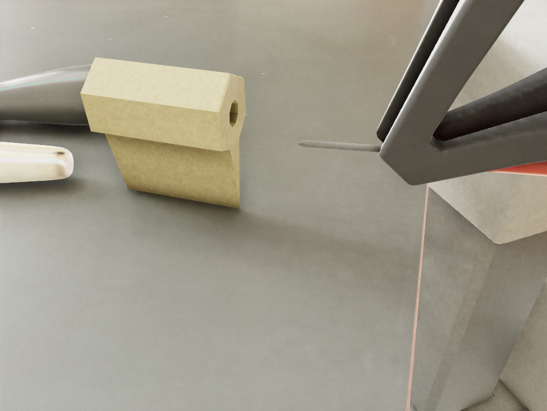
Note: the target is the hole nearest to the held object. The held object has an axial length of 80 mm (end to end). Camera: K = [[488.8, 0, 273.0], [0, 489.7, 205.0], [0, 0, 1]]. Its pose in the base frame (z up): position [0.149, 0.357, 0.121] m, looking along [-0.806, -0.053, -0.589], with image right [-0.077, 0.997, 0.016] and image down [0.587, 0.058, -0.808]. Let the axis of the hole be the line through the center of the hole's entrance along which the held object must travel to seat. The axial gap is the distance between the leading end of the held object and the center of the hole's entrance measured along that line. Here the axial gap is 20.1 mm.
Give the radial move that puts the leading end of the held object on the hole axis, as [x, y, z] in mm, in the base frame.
[2.2, -0.4, 8.4]
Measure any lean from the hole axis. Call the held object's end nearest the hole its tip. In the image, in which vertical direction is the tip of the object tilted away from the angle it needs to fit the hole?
Down
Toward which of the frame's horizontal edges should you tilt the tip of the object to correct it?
Toward the top edge
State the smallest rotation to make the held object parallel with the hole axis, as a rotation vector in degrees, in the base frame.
[-6, 1, 1]
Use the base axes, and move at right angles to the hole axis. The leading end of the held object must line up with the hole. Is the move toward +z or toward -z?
+z
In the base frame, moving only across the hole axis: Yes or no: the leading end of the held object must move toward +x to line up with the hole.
Yes
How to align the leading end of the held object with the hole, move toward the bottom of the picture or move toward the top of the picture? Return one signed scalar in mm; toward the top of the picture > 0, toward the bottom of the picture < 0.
6.3
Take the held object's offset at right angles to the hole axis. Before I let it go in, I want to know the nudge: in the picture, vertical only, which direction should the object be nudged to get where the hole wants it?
Up
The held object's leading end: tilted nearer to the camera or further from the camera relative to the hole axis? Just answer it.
Further
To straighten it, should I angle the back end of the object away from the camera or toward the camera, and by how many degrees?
Away from the camera, 4 degrees
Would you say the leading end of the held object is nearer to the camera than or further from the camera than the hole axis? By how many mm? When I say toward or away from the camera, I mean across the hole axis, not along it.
Further, 5.9 mm
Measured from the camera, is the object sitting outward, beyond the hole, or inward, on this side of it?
Outward
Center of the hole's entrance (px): [233, 113]
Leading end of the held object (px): [297, 143]
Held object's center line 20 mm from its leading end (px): [361, 147]
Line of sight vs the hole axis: 72 degrees
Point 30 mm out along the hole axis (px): [329, 126]
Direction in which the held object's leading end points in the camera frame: [-0.96, -0.10, 0.28]
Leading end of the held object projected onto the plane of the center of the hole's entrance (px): [236, 134]
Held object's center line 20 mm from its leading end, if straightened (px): [361, 152]
